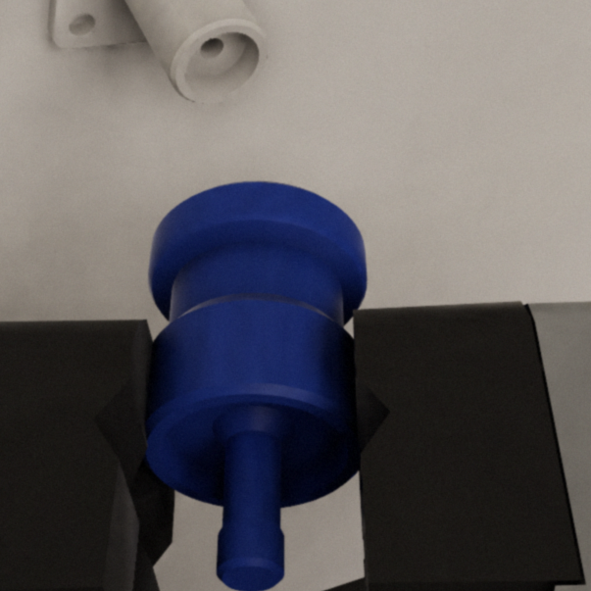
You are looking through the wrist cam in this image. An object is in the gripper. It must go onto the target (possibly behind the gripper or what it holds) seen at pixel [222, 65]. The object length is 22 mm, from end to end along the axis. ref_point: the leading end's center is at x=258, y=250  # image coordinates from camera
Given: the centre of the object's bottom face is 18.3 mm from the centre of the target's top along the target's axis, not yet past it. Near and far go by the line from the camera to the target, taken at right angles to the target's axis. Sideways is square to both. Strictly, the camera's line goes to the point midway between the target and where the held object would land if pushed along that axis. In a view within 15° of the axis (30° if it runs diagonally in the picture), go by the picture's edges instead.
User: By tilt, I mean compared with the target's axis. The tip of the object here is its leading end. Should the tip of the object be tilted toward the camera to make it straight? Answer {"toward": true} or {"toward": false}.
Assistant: {"toward": true}
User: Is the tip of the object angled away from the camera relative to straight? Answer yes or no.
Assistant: yes
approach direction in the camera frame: [-0.40, -0.64, 0.66]
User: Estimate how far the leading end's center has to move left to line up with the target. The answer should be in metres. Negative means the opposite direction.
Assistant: -0.0045
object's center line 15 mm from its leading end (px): x=253, y=451
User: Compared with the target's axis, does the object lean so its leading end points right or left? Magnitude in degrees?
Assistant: 22° right
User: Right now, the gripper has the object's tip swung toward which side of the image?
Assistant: Right
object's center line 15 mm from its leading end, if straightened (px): x=360, y=435
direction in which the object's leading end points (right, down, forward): [0.02, -0.68, 0.73]
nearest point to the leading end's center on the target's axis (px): x=322, y=228
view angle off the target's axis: 45°
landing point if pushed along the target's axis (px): x=164, y=82
